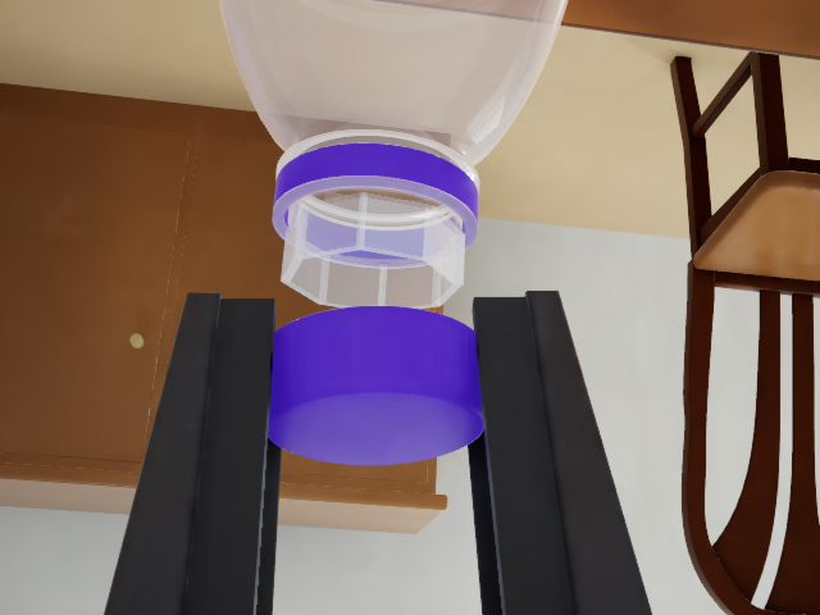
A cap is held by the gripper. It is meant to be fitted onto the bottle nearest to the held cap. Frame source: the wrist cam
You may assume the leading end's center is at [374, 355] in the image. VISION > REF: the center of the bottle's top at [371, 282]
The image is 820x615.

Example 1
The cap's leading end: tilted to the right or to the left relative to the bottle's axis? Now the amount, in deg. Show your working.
Leading end at [374, 355]
10 mm back along its center line: [375, 420]
If it were straight, that would be at [369, 422]
The difference has a component of 5.2 px to the right
At about 7.03 px/mm, that's 5.2 / 7.03 = 0.7 mm
Its rear end leans asin(0.7 / 10) = 4° that way, so its leading end points to the left
Answer: left, 4 degrees
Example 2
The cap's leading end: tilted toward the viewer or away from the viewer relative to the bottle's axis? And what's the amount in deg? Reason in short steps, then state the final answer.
If it were straight, the cap would be seen about 73° from end-on
It's seen about 66° from end-on
Its rear end leans 73 - 66 = 7° toward the viewer, so its leading end points away from the viewer
Answer: away, 7 degrees
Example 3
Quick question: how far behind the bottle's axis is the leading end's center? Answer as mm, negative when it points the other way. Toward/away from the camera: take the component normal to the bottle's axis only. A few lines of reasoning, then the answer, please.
Leading end at [374, 355], bottle at [371, 282]
Gap along the axis ≈ 11.0 mm
Pushed straight on, it lands at [379, 285]
Its miss has a component of 2.3 px away from the viewer
Scale that way ≈ 2.41 px/mm
Offset = 2.3 / 2.41 = 1.0 mm
Answer: 1.0
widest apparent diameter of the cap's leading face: 224 px
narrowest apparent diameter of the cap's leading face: 93 px
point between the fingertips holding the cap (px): [374, 348]
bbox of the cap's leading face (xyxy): [262, 304, 485, 397]
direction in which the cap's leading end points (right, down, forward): [-0.03, -0.89, 0.46]
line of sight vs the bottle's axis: 69 degrees
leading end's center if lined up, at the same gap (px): [366, 353]
